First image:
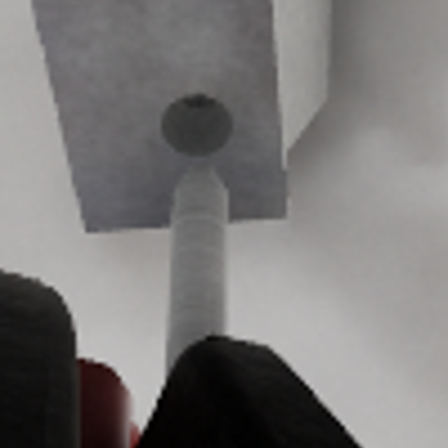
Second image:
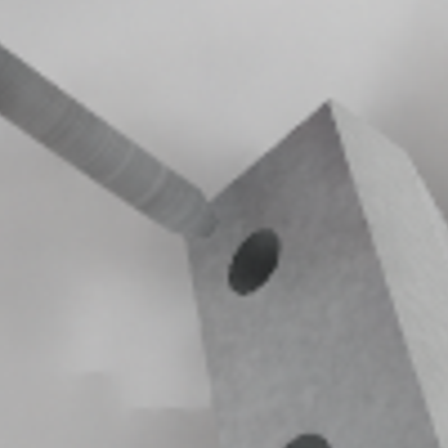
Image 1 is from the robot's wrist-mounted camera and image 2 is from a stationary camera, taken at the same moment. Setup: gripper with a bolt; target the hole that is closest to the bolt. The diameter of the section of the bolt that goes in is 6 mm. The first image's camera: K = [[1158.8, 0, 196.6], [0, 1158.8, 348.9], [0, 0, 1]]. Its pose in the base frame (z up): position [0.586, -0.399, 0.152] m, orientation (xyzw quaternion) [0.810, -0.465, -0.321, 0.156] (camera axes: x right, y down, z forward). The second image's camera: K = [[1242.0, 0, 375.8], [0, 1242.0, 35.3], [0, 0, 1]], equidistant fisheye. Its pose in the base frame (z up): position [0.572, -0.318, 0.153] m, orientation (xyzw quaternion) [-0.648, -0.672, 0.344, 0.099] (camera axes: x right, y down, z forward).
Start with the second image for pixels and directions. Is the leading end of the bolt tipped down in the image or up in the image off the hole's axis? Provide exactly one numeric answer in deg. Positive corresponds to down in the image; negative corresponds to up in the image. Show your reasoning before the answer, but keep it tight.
Leading end at (210,228)
20 mm back along its center line: (74,133)
If it were straight, that would be at (73,144)
The difference has a component of 10.1 px up in the image
At about 9.48 px/mm, that's 10.1 / 9.48 = 1.1 mm
Its rear end leans asin(1.1 / 20) = 3° that way, so its leading end points down in the image
Final answer: 3

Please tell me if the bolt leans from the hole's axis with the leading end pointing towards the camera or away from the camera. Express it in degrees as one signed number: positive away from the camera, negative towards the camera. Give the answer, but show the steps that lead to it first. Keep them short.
If it were straight, the bolt would be seen about 57° from end-on
It's seen about 61° from end-on
Its rear end leans 61 - 57 = 4° away from the camera, so its leading end points towards the camera
Final answer: -4

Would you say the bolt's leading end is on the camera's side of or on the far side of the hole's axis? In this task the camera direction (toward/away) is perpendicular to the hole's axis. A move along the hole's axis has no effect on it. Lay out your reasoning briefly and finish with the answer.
The second image: leading end at (210,228), hole at (254,262)
The first image: leading end at (201,172), hole at (196,126)
Let g be the gap along the axis, d the offset away from the second image's camera, and s the offset downward in the second image
s ≈ -0.7 mm
In the second image it looks 6.1 mm out along the axis: 0.81 g + 0.58 d = 6.1
In the first image it looks 0.7 mm across the axis (right is positive): 0.65 d + 0.76 s = 0.7
Solving: g = 6.2 mm, d = 1.9 mm
Final answer: Far side
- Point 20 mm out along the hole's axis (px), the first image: (192,236)
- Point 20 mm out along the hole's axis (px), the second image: (121,182)
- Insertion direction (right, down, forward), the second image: [0.65, 0.52, 0.56]
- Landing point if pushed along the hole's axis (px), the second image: (248,251)
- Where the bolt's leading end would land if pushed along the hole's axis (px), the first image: (202,140)
